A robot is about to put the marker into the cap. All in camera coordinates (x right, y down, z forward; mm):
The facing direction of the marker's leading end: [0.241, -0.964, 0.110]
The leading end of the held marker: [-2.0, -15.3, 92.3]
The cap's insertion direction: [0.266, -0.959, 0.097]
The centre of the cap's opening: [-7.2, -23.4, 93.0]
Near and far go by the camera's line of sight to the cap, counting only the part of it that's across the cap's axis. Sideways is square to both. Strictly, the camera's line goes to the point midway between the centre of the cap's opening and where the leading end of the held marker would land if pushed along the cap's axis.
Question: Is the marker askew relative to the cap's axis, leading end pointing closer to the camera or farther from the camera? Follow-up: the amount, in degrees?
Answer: 0.9° farther

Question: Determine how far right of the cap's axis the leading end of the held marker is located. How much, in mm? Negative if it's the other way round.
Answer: +7.2

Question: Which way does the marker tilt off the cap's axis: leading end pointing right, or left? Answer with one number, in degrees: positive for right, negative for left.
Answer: -1.4
